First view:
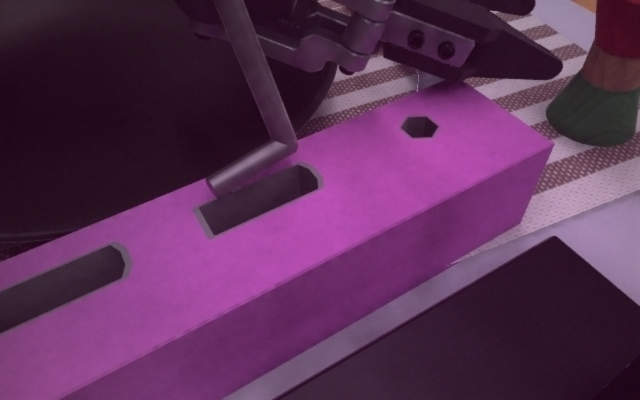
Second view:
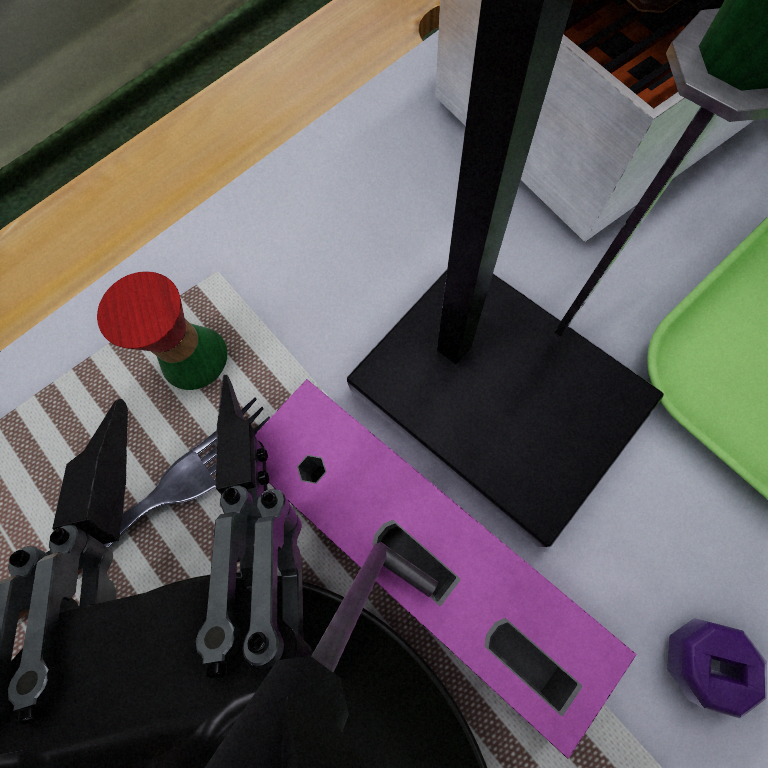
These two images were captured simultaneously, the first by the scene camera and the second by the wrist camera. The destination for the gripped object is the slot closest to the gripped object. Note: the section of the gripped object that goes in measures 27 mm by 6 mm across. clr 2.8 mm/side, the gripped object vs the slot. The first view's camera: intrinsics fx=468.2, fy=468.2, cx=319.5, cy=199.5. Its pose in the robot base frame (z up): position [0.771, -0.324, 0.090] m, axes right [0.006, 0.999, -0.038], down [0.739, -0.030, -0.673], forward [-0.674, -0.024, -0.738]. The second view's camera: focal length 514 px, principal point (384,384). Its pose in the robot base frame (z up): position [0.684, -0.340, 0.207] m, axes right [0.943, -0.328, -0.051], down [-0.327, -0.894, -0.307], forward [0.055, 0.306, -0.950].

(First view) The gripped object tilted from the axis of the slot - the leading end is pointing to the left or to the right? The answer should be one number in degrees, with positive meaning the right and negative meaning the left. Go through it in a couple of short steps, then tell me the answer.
Leading end at (259,172)
30 mm back along its center line: (211,69)
If it were straight, that would be at (241,76)
The difference has a component of 28.4 px to the left
At about 4.37 px/mm, that's 28.4 / 4.37 = 6.5 mm
Its back end leans asin(6.5 / 30) = 13° that way, so its leading end points to the right
Final answer: 13
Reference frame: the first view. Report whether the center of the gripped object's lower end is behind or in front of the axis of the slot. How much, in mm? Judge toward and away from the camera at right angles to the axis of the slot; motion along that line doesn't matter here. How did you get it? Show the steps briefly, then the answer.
Leading end at (259,172), slot at (261,196)
Gap along the axis ≈ 5.2 mm
Pushed straight in, it lands at (261,185)
Its miss has a component of 10.8 px away from the viewer
Scale that way ≈ 2.58 px/mm
Offset = 10.8 / 2.58 = 4.2 mm
Final answer: Behind, 4.2 mm
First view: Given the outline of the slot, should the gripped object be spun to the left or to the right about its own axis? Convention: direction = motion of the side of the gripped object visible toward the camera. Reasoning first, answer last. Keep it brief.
Across its leading end, its midline runs from (216,198) to (298,148)
Matched to the slot, that would run from (214,196) to (301,149)
So it's rolled about 6° to the right
Final answer: Left
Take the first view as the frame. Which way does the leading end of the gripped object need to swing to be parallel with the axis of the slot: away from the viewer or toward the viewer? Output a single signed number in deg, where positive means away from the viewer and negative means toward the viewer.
16
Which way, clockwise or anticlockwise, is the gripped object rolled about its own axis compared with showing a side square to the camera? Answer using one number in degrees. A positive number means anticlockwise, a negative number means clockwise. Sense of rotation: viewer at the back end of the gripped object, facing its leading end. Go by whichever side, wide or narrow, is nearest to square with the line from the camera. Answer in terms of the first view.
16
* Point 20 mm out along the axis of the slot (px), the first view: (251,140)
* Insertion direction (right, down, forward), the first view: [0.04, 0.67, 0.74]
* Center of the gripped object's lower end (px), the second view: (404,565)
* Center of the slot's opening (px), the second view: (414,560)
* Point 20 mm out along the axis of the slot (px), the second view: (414,561)
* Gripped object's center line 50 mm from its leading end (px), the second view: (380,631)
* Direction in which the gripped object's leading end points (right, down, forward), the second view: [0.17, -0.03, 0.99]
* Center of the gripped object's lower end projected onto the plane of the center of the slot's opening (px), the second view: (404,565)
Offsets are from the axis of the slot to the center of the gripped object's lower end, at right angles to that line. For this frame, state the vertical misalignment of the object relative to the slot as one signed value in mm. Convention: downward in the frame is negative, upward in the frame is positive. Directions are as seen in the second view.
-1.8 mm
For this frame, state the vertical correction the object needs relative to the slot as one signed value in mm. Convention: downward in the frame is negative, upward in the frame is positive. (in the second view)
+1.8 mm
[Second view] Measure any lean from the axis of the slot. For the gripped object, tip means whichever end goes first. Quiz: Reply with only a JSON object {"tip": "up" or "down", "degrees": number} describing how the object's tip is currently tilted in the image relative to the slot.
{"tip": "up", "degrees": 19}
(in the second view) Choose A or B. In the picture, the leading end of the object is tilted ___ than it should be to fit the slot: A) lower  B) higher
B
